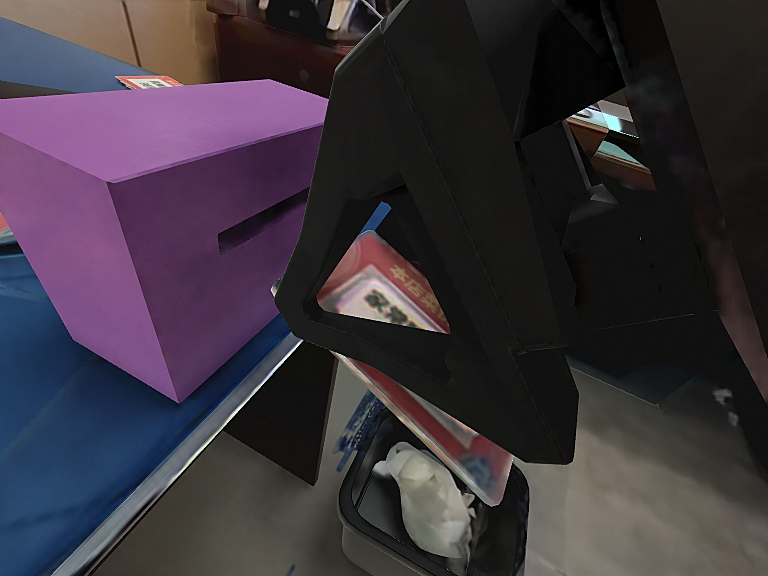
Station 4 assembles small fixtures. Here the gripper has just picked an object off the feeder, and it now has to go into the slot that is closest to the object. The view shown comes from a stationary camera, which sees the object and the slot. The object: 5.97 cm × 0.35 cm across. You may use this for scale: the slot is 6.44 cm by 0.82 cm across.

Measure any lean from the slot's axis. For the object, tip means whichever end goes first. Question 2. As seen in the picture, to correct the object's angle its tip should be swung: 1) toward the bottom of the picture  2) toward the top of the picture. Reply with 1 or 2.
1
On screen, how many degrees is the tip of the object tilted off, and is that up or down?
19°, up
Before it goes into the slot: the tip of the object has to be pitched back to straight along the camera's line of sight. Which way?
Away from the lens
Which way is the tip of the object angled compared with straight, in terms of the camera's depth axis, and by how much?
Toward the camera, 4°
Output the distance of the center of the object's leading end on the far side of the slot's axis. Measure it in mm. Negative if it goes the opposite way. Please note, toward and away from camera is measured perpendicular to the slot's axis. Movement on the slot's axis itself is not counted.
4
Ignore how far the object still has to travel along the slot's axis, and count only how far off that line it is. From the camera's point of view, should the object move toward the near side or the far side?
Toward the near side.
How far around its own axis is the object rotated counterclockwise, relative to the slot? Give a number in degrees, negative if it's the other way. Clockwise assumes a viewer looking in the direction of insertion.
-2
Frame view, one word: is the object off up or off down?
down
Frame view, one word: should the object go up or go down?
up
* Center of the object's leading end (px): (328, 253)
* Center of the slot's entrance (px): (284, 209)
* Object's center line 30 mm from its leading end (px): (385, 307)
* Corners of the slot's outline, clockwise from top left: (217, 234), (329, 176), (327, 193), (220, 256)
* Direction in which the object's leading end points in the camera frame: [-0.73, -0.68, 0.10]
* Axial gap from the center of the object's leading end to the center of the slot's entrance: 21 mm
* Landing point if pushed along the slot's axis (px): (281, 232)
